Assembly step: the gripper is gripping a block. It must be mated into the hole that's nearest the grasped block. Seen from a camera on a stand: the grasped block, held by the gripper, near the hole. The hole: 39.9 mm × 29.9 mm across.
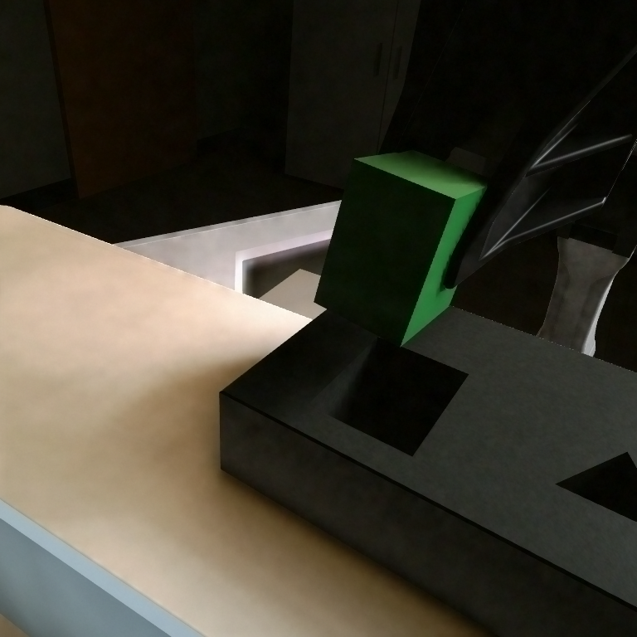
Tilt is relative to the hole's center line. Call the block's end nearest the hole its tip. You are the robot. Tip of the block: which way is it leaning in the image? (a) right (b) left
b
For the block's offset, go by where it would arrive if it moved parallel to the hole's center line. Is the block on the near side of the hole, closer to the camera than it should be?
No
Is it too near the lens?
No
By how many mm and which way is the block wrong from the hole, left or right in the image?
6 mm left
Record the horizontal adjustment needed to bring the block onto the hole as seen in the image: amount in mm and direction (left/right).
6 mm right
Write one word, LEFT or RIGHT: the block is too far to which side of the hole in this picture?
LEFT
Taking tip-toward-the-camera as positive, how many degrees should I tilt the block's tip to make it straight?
-5 degrees
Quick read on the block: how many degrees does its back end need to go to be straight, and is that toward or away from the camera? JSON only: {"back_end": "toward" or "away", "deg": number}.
{"back_end": "toward", "deg": 5}
